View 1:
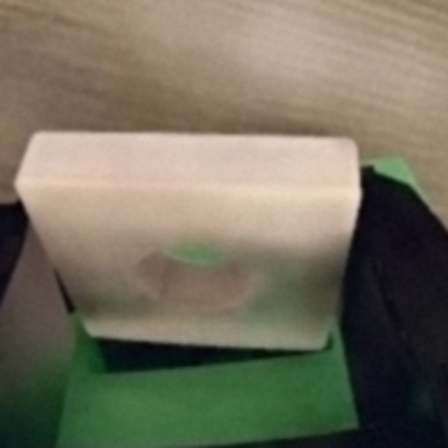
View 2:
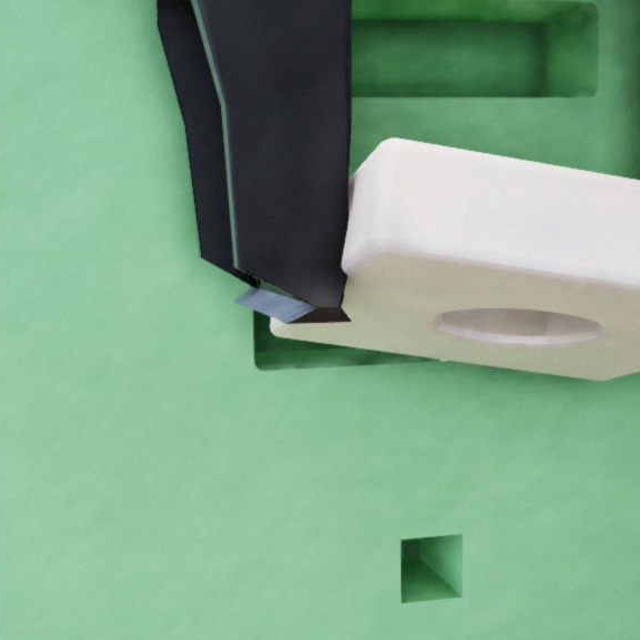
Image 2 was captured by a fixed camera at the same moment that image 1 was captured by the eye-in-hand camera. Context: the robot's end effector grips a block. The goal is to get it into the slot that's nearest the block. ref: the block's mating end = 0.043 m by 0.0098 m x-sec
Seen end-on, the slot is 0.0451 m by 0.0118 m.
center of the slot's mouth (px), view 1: (208, 340)
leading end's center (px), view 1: (206, 323)
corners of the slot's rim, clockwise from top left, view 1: (91, 327), (322, 303), (334, 349), (86, 374)
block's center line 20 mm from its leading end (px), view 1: (197, 264)
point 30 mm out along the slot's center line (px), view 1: (192, 212)
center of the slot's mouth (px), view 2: (430, 314)
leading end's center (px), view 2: (443, 321)
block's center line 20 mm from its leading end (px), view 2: (510, 288)
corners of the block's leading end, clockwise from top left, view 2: (274, 256), (606, 306), (603, 383), (266, 337)
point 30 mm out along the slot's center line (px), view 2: (535, 343)
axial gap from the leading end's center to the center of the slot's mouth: 4 mm
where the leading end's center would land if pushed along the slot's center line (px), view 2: (430, 317)
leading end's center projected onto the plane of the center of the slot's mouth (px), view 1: (208, 339)
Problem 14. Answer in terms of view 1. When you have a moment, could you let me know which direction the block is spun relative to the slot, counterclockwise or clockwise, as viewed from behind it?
Clockwise
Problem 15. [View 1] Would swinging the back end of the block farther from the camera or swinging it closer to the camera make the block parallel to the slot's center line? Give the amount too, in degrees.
15.7° farther
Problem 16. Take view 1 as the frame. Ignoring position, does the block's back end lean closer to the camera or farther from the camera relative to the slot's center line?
closer
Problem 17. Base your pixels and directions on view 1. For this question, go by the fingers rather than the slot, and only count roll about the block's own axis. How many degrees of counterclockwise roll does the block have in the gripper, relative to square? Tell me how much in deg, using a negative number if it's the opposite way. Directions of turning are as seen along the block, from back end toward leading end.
-9.6
